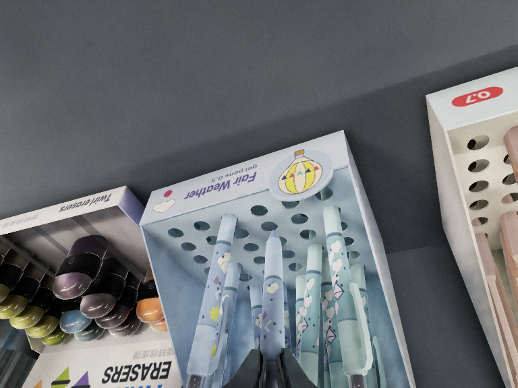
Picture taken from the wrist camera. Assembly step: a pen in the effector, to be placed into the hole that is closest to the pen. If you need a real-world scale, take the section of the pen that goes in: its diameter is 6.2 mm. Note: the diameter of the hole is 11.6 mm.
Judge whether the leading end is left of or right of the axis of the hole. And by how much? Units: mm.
Right, 3 mm
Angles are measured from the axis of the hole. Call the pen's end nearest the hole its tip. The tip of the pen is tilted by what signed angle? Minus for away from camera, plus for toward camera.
-16°
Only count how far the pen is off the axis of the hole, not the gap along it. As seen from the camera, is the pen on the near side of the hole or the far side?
near
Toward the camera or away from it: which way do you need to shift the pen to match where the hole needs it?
Away
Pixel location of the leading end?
(274, 231)
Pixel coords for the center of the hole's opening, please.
(269, 226)
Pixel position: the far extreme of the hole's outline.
(269, 232)
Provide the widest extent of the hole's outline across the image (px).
17 px
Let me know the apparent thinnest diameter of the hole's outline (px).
11 px
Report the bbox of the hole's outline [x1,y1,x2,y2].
[261, 221, 277, 232]
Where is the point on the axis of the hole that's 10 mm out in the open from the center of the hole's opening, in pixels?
(269, 238)
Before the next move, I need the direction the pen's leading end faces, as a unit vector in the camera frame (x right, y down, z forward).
[0.05, -0.48, 0.88]
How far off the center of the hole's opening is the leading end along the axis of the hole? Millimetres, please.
6 mm
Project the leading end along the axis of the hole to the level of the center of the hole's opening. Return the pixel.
(274, 224)
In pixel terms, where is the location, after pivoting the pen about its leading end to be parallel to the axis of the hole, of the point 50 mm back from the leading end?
(272, 297)
